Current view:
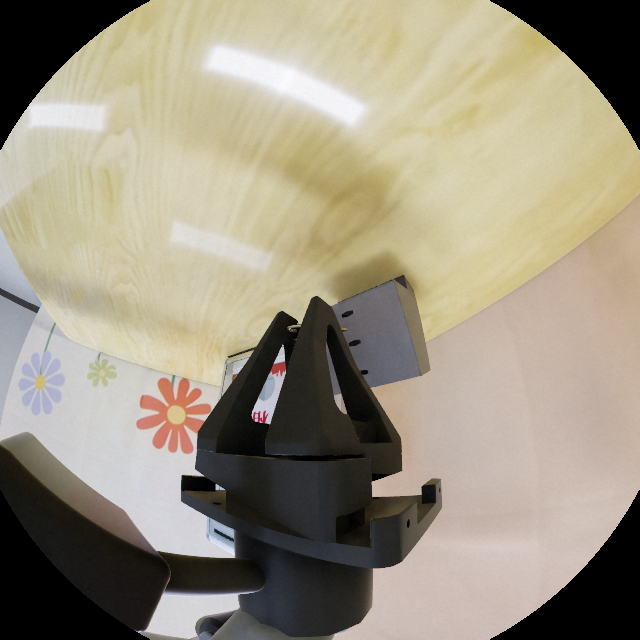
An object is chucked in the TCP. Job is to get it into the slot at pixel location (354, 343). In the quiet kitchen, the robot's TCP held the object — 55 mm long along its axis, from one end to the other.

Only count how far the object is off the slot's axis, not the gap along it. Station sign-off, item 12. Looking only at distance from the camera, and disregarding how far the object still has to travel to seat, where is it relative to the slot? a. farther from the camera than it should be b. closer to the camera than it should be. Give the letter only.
b
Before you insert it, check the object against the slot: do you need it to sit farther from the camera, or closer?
Farther
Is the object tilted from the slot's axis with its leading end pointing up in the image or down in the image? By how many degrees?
Up, 3°
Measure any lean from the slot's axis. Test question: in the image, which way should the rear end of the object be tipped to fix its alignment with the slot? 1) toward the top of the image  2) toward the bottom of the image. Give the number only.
1
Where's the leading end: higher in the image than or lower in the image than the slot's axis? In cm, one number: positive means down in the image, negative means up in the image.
-0.86
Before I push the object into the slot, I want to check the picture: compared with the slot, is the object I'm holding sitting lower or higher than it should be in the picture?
higher
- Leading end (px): [345, 330]
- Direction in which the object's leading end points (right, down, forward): [0.57, 0.03, 0.82]
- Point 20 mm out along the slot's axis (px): [340, 343]
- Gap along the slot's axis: 1.97 cm
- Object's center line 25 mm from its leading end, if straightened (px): [324, 327]
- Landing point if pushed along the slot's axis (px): [359, 331]
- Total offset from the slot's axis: 0.92 cm
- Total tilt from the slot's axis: 3°
